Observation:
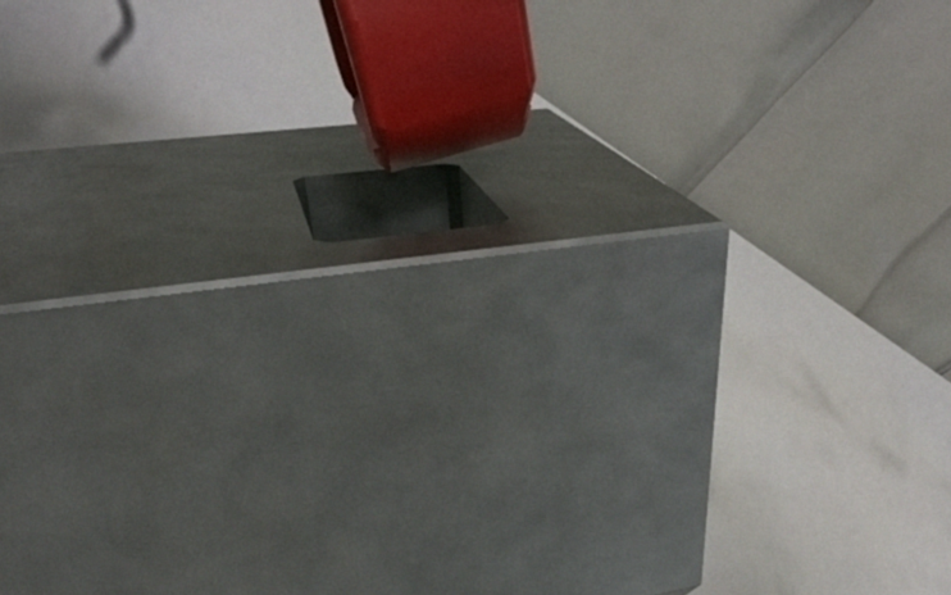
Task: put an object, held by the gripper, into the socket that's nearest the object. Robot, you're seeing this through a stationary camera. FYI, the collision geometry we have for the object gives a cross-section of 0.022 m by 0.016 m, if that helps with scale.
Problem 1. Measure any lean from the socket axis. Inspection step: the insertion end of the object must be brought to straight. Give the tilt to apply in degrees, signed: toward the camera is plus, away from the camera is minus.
9°
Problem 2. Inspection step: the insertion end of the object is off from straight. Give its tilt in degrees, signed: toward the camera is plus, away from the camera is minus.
-9°
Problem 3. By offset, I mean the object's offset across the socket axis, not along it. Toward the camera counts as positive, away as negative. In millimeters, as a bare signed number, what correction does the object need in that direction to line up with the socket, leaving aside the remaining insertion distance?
1
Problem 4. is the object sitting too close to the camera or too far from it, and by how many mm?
too far from the camera, 1 mm
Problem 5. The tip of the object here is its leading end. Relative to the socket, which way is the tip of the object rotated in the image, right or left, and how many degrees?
Right, 9 degrees
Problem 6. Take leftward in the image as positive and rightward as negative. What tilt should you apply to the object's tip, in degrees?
9°
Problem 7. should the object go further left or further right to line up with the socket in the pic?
further left
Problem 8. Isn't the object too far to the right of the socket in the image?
Yes
